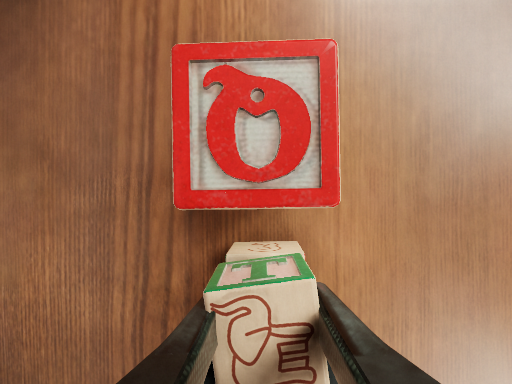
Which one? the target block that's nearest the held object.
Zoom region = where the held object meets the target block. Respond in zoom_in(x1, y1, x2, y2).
zoom_in(200, 230, 350, 380)
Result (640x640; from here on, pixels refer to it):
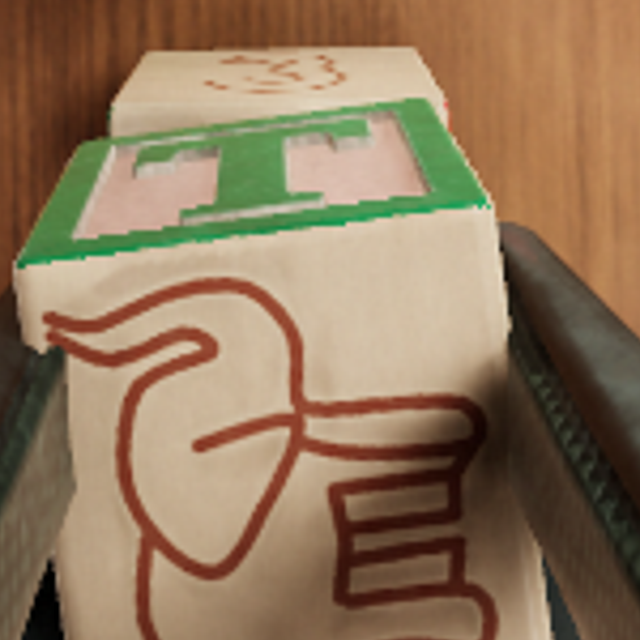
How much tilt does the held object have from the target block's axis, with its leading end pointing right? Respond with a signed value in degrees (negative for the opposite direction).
-1
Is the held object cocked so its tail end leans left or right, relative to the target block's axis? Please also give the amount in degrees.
Right, 1 degree
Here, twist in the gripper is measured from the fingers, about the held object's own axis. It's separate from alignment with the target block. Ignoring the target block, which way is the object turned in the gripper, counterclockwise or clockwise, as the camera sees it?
It's turned counterclockwise in the gripper.
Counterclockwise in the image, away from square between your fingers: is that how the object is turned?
Yes
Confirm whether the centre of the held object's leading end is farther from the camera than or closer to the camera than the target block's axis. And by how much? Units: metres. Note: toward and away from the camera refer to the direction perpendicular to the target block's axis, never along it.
0.000 m
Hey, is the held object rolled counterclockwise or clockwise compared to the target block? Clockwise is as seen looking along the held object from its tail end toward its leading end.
Counterclockwise
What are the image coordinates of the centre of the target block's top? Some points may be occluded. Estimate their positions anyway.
(281, 272)
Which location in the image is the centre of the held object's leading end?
(276, 295)
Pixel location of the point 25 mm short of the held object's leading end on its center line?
(283, 441)
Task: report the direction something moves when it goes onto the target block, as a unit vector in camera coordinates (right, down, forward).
[0.04, 0.00, 1.00]
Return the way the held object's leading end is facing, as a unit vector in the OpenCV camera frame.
[0.01, -0.02, 1.00]
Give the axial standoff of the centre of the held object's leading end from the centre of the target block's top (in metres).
0.006 m
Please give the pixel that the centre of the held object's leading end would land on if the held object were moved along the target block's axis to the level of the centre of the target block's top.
(277, 270)
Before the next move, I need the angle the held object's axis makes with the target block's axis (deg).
2 degrees
